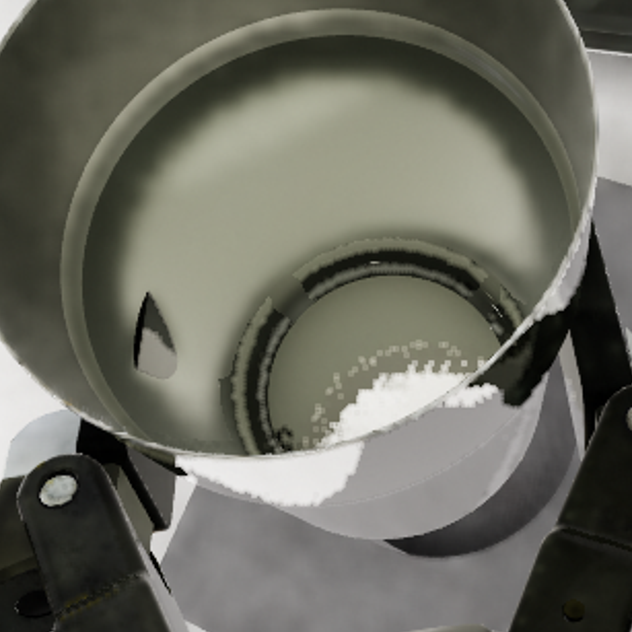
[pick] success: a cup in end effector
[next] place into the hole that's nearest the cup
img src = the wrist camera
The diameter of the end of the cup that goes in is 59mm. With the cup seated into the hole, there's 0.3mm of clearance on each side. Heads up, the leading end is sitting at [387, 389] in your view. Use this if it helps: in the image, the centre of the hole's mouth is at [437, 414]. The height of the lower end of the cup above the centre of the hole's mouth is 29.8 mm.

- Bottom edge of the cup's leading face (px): [387, 531]
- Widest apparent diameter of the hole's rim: 282 px
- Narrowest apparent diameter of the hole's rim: 269 px
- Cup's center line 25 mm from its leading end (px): [367, 348]
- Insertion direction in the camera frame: [0.29, 0.24, 0.93]
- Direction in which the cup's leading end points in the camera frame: [0.15, 0.30, 0.94]
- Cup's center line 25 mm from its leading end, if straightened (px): [346, 358]
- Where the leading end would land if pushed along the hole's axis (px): [425, 418]
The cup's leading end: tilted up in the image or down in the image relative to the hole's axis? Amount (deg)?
3° down
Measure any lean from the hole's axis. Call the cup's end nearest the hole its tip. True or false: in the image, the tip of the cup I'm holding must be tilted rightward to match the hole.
True
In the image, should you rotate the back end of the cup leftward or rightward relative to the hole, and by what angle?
Leftward, 8°
